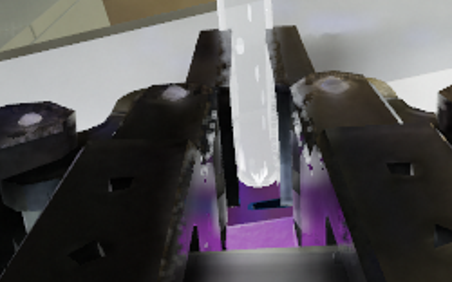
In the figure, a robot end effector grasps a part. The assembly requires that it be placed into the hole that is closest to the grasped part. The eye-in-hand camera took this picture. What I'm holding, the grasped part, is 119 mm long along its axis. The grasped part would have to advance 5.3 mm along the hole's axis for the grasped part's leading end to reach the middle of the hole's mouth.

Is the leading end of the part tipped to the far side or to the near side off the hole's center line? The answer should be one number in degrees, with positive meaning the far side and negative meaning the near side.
15

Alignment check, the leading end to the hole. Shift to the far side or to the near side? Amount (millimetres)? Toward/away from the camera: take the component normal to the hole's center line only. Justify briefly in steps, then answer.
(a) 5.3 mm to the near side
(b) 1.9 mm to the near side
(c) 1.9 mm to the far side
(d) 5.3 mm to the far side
Leading end at [259, 184], hole at [275, 203]
Gap along the axis ≈ 5.3 mm
Pushed straight in, it lands at [262, 201]
Its miss has a component of 4.4 px to the far side
Scale that way ≈ 2.26 px/mm
Offset = 4.4 / 2.26 = 1.9 mm
=> b

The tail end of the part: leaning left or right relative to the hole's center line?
right

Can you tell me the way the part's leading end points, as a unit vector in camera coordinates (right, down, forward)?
[0.09, 0.82, 0.56]
